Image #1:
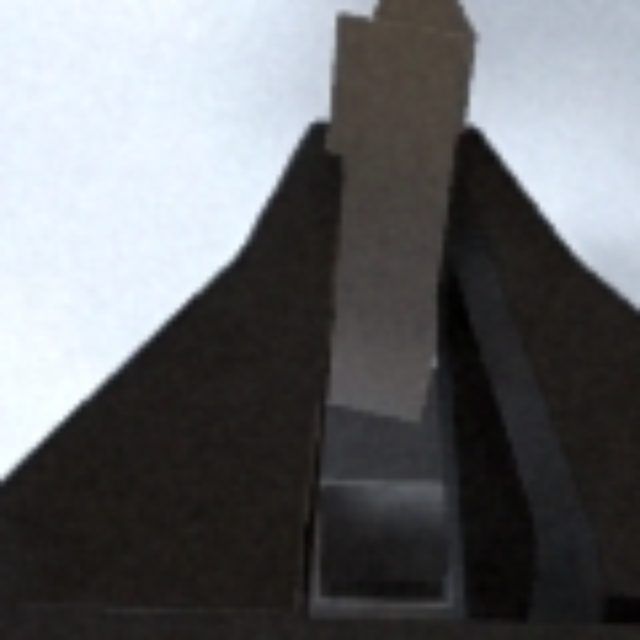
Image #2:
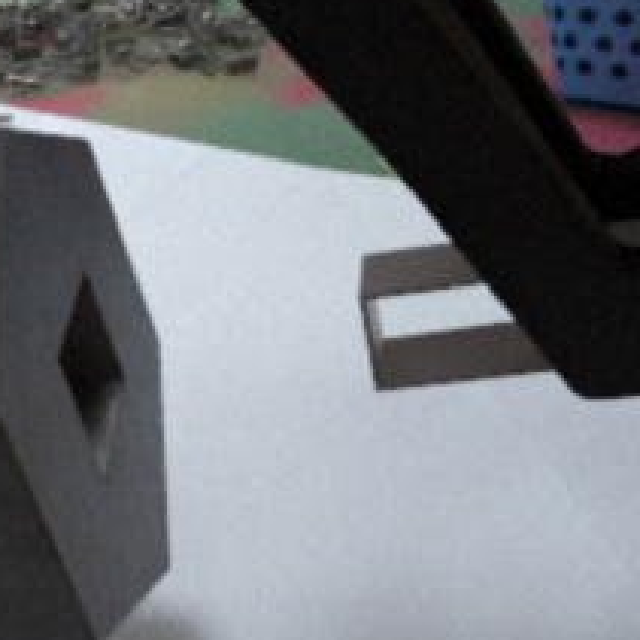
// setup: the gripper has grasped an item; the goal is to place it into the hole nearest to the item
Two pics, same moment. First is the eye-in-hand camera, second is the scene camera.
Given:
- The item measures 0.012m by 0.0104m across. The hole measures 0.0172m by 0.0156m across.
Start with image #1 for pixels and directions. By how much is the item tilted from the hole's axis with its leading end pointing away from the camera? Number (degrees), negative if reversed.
-2

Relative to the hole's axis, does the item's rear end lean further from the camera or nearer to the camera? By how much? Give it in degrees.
2 deg further

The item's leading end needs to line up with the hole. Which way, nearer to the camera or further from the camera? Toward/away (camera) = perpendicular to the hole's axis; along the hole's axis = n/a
Nearer

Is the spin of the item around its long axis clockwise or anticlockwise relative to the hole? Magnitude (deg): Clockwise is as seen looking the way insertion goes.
13 deg clockwise

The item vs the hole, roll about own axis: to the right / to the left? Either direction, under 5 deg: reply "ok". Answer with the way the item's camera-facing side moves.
Left

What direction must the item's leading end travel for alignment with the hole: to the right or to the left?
Right

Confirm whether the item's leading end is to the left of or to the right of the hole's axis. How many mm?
4.3 mm left
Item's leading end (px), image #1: (374, 375)
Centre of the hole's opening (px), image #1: (393, 541)
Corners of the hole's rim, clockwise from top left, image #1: (321, 484), (461, 487), (468, 602), (319, 599)
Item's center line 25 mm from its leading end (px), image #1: (390, 210)
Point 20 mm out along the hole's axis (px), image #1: (406, 438)
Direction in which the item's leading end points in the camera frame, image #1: [-0.07, 0.79, 0.60]
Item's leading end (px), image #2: (368, 321)
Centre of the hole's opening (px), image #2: (93, 370)
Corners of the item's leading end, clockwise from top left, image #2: (360, 254), (378, 345), (375, 392), (356, 295)
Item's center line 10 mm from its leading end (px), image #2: (474, 307)
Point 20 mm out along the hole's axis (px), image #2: (281, 340)
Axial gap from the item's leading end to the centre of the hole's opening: 28.1 mm
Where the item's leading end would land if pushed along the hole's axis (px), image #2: (105, 363)
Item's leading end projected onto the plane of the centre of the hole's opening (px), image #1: (359, 525)

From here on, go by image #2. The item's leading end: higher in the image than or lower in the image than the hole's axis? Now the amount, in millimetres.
0.6 mm higher
